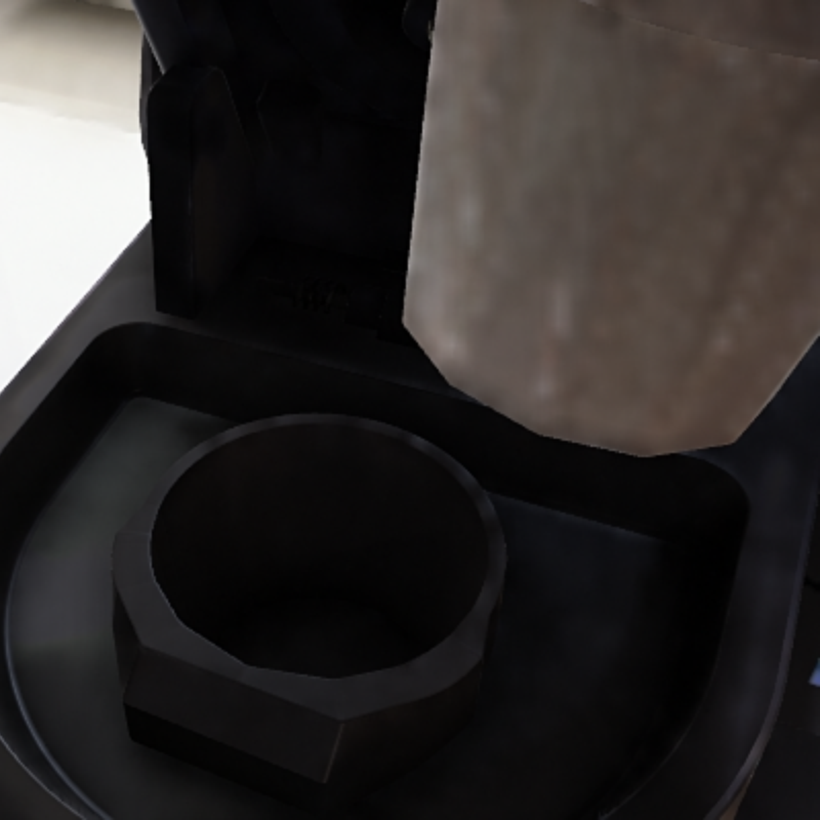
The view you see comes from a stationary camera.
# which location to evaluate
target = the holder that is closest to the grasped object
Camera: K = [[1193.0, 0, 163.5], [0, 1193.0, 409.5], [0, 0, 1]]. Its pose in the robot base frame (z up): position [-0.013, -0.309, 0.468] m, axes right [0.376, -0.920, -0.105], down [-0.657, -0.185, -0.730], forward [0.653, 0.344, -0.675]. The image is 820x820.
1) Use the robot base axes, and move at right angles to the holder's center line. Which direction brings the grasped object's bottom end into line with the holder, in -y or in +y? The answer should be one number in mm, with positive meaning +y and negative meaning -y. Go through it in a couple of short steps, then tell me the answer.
Move right ≈ -28.4 mm, along [0.19, -0.98, 0.00]
Move away from the camera ≈ 10.3 mm, along [0.98, 0.19, 0.00]
y: -28.4 × -0.98 + 10.3 × 0.19 = 29.8 mm
So: +29.8
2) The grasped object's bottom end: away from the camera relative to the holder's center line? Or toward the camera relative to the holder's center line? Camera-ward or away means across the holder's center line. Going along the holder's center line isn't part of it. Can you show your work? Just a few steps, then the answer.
Lower end at (577, 339), holder at (316, 539)
Gap along the axis ≈ 46.2 mm
Pushed straight in, it lands at (531, 619)
Its miss has a component of 60.4 px toward the camera
Scale that way ≈ 5.88 px/mm
Offset = 60.4 / 5.88 = 10.3 mm
So: toward
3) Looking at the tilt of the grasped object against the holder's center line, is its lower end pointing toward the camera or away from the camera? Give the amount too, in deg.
toward, 6 deg
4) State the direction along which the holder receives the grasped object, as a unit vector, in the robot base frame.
[0.00, 0.00, -1.00]
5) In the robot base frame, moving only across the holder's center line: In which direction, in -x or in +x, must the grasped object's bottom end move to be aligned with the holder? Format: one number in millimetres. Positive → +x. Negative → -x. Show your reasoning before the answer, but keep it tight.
Move right ≈ -28.4 mm, along [0.19, -0.98, 0.00]
Move away from the camera ≈ 10.3 mm, along [0.98, 0.19, 0.00]
x: -28.4 × 0.19 + 10.3 × 0.98 = 4.7 mm
So: +4.7
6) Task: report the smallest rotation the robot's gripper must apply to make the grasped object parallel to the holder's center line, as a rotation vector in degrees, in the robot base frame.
[-9, -8, 0]
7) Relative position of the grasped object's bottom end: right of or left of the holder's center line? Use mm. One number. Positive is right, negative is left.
+28.4
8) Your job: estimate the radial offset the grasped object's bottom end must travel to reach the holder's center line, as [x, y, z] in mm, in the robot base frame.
[4.8, 29.8, 0.0]
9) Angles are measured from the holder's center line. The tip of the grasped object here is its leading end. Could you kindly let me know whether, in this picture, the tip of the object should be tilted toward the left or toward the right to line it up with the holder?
The tip should be tilted toward the right.
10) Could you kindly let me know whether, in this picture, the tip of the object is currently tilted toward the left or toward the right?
The tip is tilted toward the left.
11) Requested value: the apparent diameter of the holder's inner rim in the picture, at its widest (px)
333 px
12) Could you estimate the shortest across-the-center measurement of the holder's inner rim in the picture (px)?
251 px
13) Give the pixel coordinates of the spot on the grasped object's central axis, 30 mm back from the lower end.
(685, 53)
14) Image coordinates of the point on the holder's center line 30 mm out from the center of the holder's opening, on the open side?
(311, 377)
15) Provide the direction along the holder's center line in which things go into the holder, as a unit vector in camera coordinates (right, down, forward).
[0.11, 0.73, 0.67]
